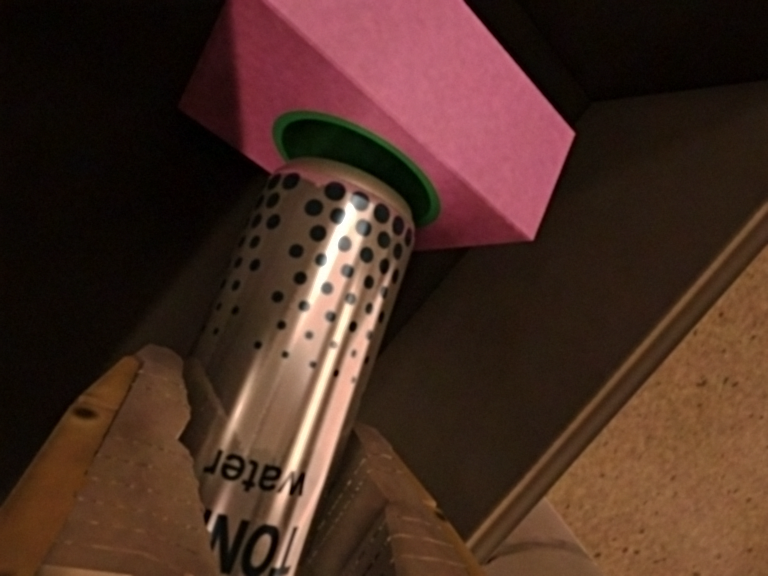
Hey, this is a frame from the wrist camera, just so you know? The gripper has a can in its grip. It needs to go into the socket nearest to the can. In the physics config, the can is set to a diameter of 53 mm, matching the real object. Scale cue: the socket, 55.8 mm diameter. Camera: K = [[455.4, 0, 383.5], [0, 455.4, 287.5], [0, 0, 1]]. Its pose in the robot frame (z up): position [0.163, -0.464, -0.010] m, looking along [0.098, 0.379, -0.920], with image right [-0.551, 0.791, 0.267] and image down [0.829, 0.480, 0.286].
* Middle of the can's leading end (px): (347, 195)
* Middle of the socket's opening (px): (355, 177)
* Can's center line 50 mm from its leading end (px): (293, 335)
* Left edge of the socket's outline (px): (281, 135)
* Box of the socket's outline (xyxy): [281, 119, 430, 222]
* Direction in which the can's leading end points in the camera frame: [0.32, -0.92, 0.24]
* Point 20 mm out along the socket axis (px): (329, 226)
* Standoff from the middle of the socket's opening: 7 mm
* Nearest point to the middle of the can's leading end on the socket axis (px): (346, 195)
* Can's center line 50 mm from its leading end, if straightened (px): (278, 328)
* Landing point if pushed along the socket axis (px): (357, 177)
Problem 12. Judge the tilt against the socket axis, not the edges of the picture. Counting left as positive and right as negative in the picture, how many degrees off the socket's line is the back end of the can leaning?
-6°
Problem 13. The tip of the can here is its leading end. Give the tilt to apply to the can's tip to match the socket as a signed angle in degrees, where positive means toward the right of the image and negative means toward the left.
+6°
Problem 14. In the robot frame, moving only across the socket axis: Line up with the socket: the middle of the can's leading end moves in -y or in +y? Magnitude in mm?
0 mm
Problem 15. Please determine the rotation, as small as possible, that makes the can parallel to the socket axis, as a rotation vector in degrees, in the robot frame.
[2, 2, -5]
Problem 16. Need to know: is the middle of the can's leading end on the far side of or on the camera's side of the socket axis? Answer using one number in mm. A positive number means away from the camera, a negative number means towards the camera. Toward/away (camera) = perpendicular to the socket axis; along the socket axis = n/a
0
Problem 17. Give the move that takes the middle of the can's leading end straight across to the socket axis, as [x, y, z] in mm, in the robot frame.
[0.2, -0.5, -0.6]
